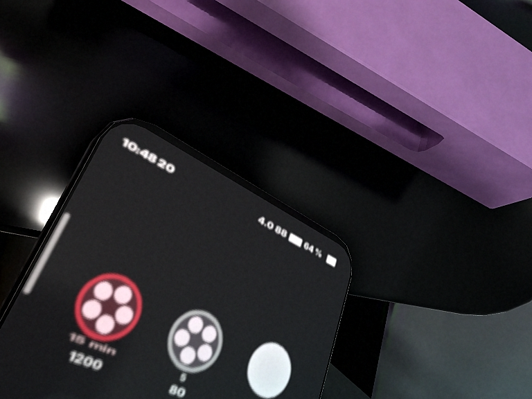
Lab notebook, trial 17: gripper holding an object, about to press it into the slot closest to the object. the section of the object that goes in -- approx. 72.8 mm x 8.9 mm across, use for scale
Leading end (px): [248, 185]
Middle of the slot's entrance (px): [294, 67]
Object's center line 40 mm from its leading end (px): [187, 347]
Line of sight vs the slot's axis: 51°
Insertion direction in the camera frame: [0.31, -0.87, 0.39]
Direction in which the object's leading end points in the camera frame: [0.31, -0.87, 0.38]
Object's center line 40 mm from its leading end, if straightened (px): [187, 347]
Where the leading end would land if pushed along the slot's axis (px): [271, 126]
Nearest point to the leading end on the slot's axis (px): [268, 137]

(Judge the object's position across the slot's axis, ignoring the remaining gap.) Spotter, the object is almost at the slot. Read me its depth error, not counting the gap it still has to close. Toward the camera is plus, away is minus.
-25.6 mm

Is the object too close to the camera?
No.

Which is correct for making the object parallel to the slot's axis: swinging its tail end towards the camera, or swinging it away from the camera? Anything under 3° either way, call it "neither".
neither

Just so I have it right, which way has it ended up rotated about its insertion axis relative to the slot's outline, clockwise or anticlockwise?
Clockwise

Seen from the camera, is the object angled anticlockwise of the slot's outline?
No
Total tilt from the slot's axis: 0°
